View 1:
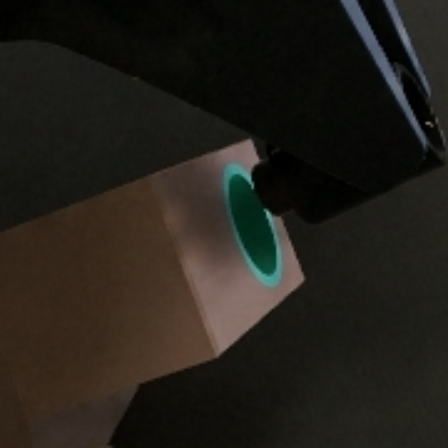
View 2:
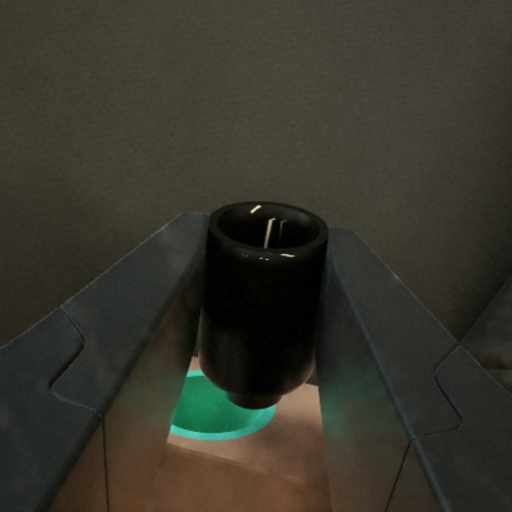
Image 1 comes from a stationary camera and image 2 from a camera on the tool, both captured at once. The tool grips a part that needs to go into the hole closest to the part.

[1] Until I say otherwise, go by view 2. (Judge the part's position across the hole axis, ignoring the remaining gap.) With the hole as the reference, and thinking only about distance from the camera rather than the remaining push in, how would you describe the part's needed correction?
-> Further from the camera

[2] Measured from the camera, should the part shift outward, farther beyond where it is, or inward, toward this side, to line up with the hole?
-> Outward

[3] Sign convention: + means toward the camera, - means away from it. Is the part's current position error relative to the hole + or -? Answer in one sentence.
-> The error is +.

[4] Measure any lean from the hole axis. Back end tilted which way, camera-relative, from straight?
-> Toward the camera.

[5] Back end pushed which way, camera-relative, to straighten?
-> Away from the camera.

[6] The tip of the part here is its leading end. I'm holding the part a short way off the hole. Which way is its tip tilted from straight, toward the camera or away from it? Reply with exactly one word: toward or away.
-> away

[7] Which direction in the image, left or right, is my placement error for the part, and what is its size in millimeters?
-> Right, 6.9 mm
